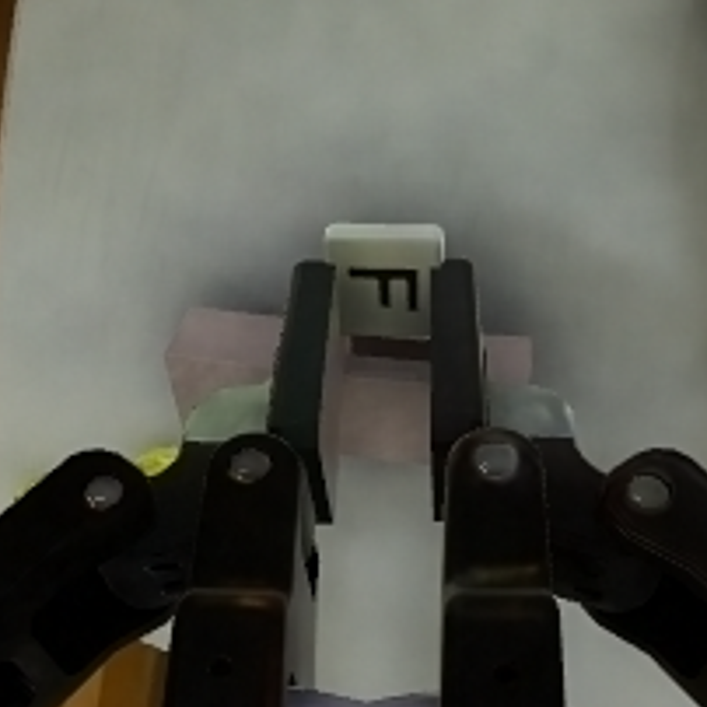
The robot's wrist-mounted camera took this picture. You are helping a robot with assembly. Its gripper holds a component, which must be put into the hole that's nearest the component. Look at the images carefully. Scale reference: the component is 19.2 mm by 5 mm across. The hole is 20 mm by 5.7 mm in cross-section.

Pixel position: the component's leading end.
(386, 331)
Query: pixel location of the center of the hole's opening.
(401, 348)
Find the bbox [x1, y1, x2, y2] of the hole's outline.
[343, 334, 457, 363]
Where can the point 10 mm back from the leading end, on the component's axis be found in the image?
(384, 280)
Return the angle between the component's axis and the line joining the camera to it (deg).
57.5
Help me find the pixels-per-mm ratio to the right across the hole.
5.6
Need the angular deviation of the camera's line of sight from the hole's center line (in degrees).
48.0
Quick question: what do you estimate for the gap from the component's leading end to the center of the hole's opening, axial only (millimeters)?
9.4
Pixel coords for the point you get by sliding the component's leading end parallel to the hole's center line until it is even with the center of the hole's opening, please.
(388, 371)
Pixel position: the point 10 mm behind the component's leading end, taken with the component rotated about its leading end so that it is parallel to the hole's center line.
(384, 285)
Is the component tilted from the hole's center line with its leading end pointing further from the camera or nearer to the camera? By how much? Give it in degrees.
8.3° nearer
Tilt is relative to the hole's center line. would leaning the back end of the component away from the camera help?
no
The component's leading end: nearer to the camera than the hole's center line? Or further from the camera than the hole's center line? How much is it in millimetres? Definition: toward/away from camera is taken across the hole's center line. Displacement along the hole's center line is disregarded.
5.9 mm nearer
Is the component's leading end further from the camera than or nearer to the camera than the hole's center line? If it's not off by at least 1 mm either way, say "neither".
nearer
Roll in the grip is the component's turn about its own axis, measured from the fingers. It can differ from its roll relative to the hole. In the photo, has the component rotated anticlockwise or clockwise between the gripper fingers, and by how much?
It has rotated 4.8° clockwise between the fingers.
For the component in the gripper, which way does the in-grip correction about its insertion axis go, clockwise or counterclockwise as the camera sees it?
counterclockwise
